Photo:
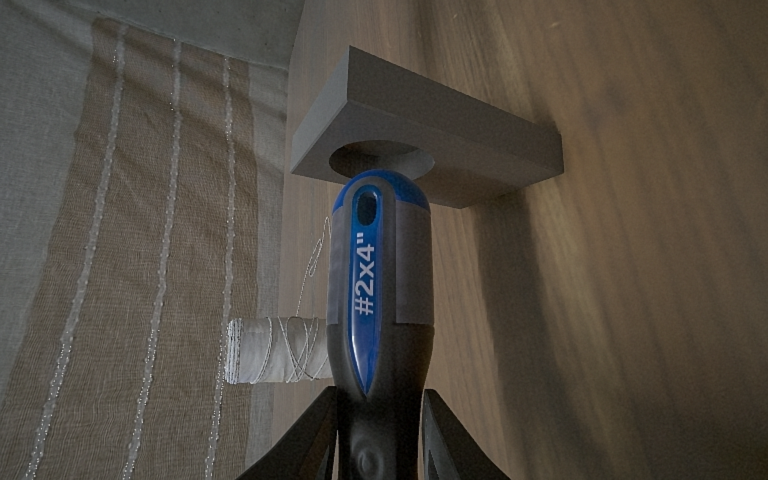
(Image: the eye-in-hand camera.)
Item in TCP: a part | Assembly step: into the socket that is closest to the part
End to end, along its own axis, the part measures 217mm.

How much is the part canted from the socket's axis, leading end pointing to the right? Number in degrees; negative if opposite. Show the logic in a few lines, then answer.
Leading end at (381, 176)
50 mm back along its center line: (379, 318)
If it were straight, that would be at (377, 319)
The difference has a component of 2.3 px to the right
At about 3.09 px/mm, that's 2.3 / 3.09 = 0.7 mm
Its rear end leans asin(0.7 / 50) = 1° that way, so its leading end points to the left
=> -1
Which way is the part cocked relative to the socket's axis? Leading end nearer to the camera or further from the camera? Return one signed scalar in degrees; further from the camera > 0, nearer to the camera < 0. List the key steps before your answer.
If it were straight, the part would be seen about 68° from end-on
It's seen about 62° from end-on
Its rear end leans 68 - 62 = 6° nearer to the camera, so its leading end points further from the camera
=> 6
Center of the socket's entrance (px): (381, 165)
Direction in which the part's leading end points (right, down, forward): [0.01, -0.95, 0.31]
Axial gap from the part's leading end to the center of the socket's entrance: 5.4 mm
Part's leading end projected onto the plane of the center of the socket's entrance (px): (382, 162)
